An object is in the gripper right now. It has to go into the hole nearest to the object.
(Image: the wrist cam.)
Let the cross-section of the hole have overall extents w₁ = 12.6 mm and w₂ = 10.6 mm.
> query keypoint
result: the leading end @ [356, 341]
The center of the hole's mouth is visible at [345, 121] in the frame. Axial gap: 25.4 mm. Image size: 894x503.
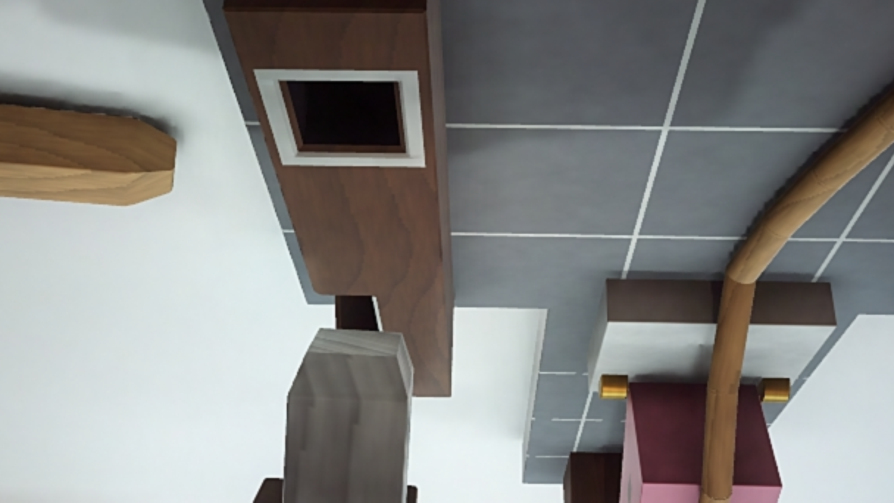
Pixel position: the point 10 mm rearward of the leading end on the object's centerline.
[350, 454]
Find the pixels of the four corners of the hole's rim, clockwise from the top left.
[279, 83], [396, 84], [404, 155], [298, 154]
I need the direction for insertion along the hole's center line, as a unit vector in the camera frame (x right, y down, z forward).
[0.03, -0.87, 0.49]
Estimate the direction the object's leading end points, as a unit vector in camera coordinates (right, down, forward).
[0.06, -1.00, -0.08]
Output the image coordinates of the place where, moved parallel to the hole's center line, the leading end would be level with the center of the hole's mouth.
[374, 97]
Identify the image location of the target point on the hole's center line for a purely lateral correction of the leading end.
[324, 358]
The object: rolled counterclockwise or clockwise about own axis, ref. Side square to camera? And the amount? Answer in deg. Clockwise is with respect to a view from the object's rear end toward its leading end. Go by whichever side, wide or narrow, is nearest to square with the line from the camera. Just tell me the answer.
counterclockwise, 4 degrees
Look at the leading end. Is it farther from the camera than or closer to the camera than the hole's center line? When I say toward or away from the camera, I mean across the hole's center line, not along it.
closer
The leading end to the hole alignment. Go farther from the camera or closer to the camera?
farther
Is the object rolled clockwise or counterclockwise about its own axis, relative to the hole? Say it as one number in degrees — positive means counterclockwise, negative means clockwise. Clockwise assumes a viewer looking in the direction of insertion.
-3
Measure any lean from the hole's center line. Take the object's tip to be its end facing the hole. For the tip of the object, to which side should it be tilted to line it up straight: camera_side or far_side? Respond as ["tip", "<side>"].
["tip", "far_side"]
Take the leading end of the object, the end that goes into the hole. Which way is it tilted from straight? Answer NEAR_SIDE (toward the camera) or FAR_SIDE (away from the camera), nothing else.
NEAR_SIDE
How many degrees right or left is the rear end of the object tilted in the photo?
2° right.
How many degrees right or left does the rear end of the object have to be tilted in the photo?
2° left.
